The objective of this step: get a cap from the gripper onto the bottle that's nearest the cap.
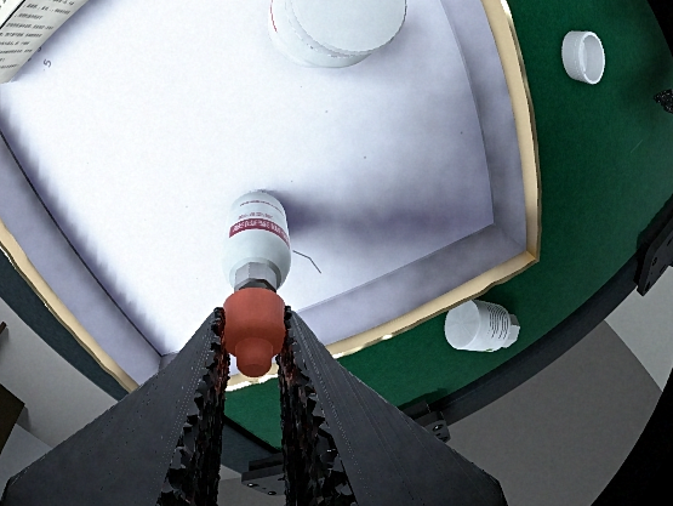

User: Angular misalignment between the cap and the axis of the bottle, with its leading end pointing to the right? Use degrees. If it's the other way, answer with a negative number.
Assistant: -0.1
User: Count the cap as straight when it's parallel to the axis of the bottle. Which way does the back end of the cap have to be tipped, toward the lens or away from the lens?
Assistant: Toward the lens
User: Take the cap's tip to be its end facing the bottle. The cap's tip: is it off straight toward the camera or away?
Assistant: Toward, by 5.7°.
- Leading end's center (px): [254, 310]
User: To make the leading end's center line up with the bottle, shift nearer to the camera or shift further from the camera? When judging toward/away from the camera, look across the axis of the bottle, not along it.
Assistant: Further
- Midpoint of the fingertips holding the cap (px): [253, 323]
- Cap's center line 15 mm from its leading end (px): [254, 351]
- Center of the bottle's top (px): [254, 295]
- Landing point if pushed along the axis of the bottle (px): [254, 290]
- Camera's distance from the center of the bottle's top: 10.6 cm
